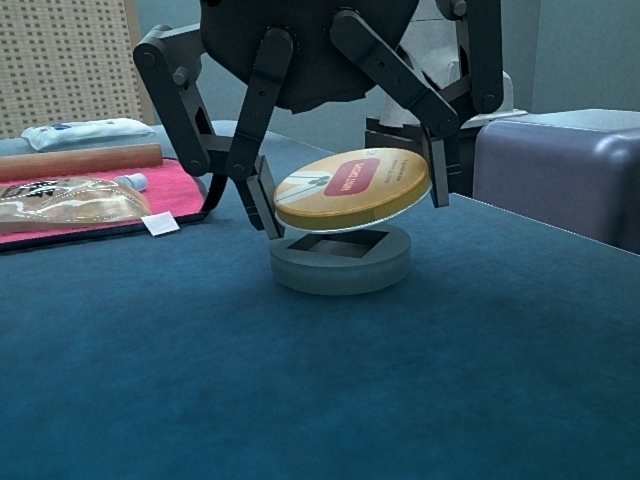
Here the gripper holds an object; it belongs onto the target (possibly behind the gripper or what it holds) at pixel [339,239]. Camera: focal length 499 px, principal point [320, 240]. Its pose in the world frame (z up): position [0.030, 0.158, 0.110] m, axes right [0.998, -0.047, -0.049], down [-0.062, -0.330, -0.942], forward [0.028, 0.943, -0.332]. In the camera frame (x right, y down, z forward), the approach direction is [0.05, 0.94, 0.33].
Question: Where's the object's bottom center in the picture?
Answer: [351, 193]
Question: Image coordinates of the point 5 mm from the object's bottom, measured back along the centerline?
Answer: [349, 184]
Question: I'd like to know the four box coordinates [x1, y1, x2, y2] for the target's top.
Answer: [268, 218, 411, 267]
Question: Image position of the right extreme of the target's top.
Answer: [411, 237]
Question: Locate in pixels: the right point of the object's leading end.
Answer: [432, 177]
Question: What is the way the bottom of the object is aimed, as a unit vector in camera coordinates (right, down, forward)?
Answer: [0.23, 0.86, 0.46]
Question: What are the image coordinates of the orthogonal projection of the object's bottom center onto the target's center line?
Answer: [337, 189]
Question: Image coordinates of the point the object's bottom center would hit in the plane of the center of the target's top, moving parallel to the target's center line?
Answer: [353, 245]
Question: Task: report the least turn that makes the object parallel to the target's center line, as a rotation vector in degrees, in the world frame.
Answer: [-8, 11, 0]
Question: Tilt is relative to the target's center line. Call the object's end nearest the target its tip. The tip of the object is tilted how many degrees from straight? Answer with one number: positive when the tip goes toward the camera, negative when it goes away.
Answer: -9°
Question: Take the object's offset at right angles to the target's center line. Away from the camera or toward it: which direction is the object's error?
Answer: Toward the camera.
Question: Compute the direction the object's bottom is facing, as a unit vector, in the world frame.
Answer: [0.19, 0.14, -0.97]
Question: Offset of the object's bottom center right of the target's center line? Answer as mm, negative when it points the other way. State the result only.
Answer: +7.0
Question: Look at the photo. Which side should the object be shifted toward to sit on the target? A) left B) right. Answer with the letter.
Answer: A
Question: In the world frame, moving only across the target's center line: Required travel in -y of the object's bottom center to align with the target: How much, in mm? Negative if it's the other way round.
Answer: -9.8
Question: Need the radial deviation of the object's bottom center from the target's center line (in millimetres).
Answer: 11.6 mm
